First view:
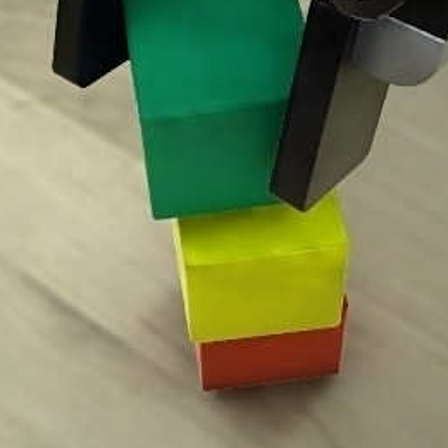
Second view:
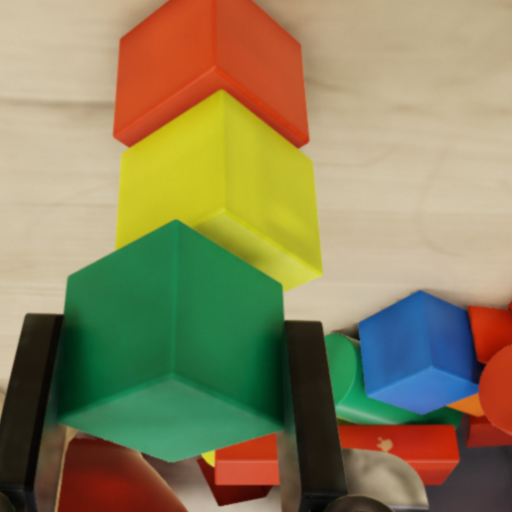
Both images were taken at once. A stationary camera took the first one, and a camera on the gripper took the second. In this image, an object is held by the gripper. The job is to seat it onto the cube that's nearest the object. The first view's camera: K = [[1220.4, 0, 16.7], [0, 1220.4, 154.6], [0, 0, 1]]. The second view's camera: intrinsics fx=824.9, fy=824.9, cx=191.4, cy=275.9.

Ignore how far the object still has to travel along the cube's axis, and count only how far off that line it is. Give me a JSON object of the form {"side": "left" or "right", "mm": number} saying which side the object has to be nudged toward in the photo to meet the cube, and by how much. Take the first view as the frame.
{"side": "right", "mm": 5.4}
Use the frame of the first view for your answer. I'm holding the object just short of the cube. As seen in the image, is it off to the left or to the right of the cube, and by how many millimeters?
To the left, 5.4 mm
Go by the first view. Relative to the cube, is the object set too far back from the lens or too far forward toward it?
Too far back from the lens, 7.0 mm.
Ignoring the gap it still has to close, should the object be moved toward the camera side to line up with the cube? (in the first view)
Yes
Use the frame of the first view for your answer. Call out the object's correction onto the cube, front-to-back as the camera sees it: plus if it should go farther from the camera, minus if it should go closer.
-7.0 mm
